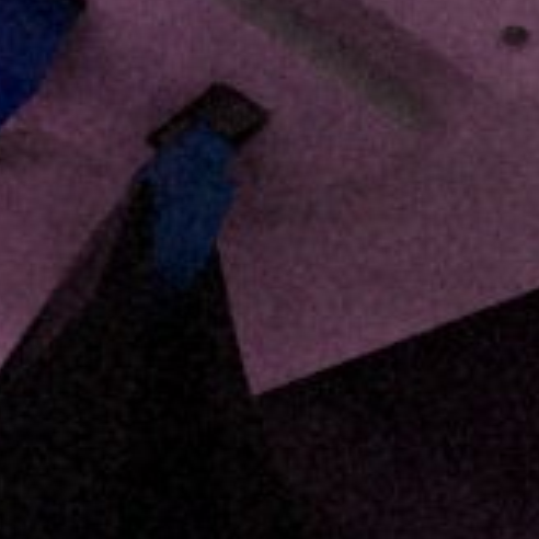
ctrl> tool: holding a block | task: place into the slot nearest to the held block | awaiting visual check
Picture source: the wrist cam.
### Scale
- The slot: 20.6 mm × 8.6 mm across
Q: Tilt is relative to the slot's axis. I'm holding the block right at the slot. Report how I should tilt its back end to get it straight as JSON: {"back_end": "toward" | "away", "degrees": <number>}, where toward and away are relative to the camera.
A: {"back_end": "away", "degrees": 8}
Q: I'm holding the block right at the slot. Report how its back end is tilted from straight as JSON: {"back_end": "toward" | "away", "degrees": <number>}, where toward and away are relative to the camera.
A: {"back_end": "toward", "degrees": 8}
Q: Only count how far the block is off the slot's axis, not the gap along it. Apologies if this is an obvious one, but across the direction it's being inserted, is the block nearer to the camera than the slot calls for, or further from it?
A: further
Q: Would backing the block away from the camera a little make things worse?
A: Yes
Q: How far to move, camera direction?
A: 1.6 mm toward the camera.
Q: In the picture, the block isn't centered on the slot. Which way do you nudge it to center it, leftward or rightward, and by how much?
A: Rightward, 2.7 mm
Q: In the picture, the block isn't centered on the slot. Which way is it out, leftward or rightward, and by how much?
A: Leftward, 2.7 mm
